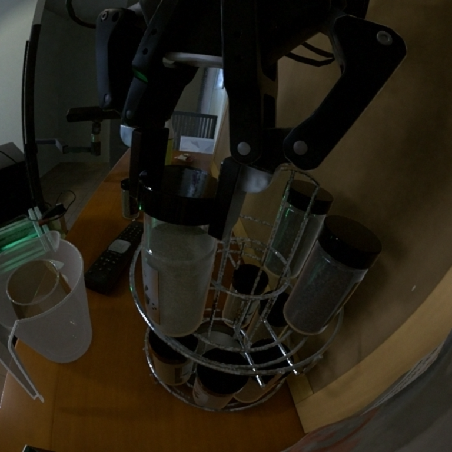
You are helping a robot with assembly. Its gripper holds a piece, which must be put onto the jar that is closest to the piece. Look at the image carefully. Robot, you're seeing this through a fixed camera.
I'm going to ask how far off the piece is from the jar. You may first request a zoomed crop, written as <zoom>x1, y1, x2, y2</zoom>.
<zoom>110, 160, 240, 290</zoom>
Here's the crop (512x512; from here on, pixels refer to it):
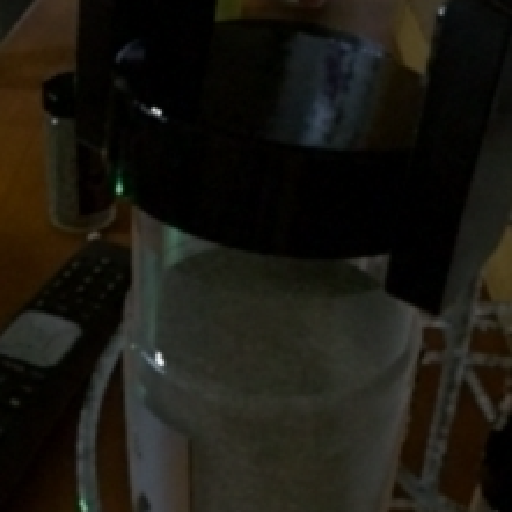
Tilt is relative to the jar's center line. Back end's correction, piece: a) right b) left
b
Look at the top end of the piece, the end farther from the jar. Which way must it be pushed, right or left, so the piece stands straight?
Left
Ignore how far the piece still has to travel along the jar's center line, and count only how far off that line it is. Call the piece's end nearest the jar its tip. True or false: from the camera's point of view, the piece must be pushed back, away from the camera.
False
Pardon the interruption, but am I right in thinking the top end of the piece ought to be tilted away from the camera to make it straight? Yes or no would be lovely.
No
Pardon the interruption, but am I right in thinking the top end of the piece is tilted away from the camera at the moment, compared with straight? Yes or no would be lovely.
Yes
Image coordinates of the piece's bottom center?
(277, 171)
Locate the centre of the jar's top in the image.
(274, 302)
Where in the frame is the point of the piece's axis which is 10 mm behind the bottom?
(290, 99)
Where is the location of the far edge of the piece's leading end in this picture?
(283, 110)
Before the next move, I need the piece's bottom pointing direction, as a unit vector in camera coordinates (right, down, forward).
[-0.24, 0.86, 0.45]
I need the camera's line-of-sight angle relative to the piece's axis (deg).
66.0
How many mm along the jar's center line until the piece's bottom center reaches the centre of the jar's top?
19.4 mm
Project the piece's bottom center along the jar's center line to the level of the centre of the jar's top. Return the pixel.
(266, 293)
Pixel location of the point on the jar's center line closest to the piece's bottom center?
(285, 178)
